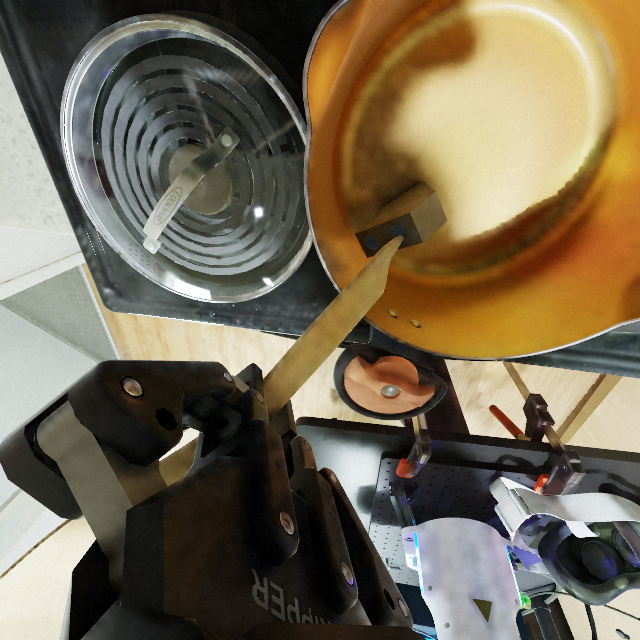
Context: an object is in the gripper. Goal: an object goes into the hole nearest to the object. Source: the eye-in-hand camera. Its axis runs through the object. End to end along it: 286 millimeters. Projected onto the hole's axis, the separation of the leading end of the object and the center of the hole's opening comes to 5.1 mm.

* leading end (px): x=400, y=237
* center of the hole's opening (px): x=398, y=233
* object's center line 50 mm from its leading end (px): x=360, y=280
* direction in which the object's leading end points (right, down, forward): [0.63, -0.68, 0.38]
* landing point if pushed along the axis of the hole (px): x=404, y=233
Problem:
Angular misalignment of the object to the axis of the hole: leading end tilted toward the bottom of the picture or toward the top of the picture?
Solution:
up
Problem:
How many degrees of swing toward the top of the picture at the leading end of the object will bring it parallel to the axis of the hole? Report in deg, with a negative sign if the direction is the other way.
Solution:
-6
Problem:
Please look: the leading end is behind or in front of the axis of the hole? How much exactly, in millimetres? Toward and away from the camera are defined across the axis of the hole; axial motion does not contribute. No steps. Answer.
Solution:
in front, 4.3 mm
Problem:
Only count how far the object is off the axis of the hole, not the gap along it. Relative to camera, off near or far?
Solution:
Near
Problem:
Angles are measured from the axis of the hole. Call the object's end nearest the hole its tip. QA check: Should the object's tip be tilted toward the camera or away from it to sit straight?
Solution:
The tip should be tilted 3° away from the camera.
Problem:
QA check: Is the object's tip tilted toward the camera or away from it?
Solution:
The tip is tilted 3° toward the camera.
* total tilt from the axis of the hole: 6 deg
